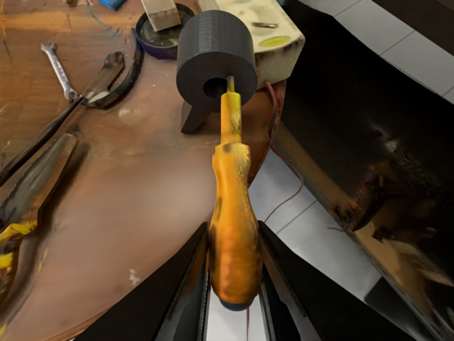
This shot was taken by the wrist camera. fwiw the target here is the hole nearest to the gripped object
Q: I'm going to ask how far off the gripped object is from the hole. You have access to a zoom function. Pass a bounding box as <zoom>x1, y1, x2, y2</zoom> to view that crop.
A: <zoom>180, 40, 310, 170</zoom>
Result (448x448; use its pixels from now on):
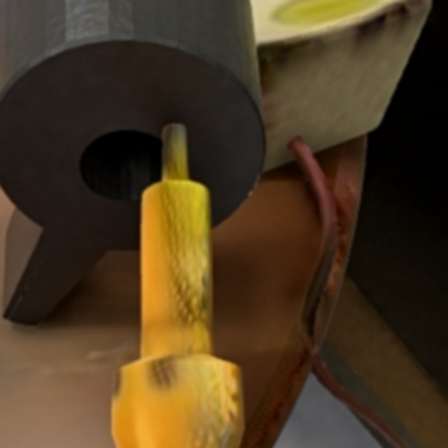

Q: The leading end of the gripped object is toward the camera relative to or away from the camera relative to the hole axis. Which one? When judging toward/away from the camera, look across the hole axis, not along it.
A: Toward

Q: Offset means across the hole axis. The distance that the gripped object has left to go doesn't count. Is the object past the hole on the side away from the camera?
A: No

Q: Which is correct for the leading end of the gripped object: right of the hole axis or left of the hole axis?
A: Right

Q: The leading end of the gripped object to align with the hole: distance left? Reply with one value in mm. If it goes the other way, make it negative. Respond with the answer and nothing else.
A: 8.3

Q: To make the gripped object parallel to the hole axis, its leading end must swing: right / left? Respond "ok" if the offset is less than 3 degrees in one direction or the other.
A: ok

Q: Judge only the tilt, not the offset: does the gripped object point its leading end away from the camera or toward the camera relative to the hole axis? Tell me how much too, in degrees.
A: Toward, 14 degrees
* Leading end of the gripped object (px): [174, 130]
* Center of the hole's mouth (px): [128, 169]
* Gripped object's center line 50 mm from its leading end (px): [180, 432]
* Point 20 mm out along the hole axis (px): [130, 266]

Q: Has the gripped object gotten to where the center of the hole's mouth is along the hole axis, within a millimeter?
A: Yes
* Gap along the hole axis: 0.7 mm
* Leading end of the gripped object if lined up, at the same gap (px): [128, 172]
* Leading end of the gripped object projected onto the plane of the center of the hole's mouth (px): [174, 127]
